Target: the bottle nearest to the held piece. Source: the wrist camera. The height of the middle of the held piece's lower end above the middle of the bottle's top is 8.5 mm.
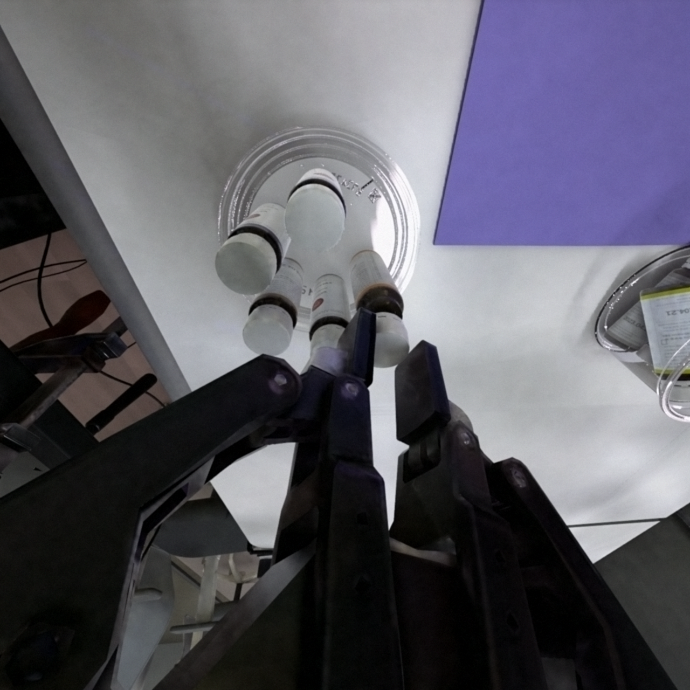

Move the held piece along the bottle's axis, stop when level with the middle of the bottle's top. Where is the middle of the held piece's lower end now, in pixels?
(378, 320)

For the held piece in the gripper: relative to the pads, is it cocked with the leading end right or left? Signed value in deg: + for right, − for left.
-5

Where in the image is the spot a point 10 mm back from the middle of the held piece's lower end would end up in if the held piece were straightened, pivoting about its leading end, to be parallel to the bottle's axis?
(385, 343)

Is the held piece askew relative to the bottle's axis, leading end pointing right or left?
Right

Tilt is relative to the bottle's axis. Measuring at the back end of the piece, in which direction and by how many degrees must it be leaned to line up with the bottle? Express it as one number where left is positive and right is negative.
-8°

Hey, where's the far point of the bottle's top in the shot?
(388, 334)

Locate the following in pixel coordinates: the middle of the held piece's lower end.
(381, 330)

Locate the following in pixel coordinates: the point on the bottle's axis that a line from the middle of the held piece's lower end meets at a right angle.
(386, 328)

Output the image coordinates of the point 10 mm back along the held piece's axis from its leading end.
(383, 345)

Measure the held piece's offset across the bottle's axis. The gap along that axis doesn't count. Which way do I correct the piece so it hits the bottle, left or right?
right

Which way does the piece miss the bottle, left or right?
left

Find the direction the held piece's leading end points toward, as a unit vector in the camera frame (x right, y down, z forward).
[0.04, -0.68, 0.73]

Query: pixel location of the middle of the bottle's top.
(383, 319)

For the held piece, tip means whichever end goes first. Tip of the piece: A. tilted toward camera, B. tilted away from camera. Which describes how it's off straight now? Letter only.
A
